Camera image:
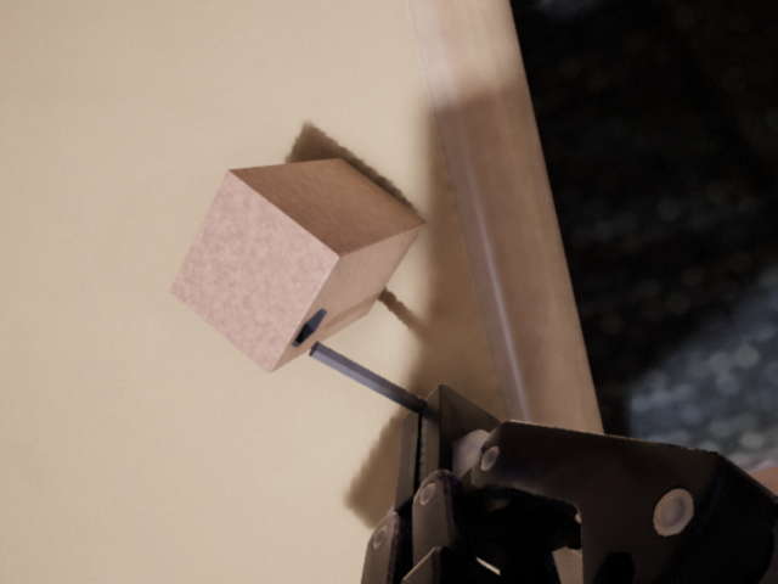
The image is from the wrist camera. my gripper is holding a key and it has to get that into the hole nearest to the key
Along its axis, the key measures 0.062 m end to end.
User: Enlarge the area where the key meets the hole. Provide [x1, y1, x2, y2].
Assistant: [250, 290, 420, 460]
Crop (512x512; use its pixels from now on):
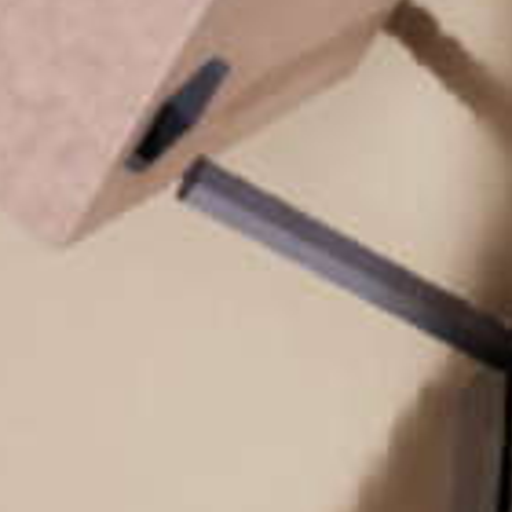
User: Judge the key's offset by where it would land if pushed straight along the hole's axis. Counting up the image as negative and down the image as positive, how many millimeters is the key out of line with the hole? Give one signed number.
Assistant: +3.2 mm
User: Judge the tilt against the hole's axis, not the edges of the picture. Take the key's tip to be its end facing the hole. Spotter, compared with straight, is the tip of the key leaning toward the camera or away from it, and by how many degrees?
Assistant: Toward the camera, 30°
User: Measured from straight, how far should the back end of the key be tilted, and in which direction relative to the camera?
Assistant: 30°, toward the camera
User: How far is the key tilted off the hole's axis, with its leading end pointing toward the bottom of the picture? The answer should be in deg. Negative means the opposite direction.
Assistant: 10
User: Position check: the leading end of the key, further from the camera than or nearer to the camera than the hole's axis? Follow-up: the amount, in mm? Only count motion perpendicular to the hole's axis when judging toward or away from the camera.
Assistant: Further, 1.6 mm
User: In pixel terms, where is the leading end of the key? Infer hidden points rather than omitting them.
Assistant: (190,178)
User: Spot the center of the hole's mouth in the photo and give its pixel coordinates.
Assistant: (177,115)
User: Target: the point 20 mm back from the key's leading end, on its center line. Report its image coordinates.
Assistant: (394,289)
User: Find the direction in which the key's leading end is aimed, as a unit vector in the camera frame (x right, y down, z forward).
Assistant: [-0.80, -0.49, -0.34]
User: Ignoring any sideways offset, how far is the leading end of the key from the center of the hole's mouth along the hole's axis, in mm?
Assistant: 3.6 mm
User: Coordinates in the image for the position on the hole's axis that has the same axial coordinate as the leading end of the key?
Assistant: (212,143)
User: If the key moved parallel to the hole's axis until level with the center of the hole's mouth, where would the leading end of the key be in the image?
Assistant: (156,150)
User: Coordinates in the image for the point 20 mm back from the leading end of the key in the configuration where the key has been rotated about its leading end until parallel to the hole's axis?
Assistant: (386,337)
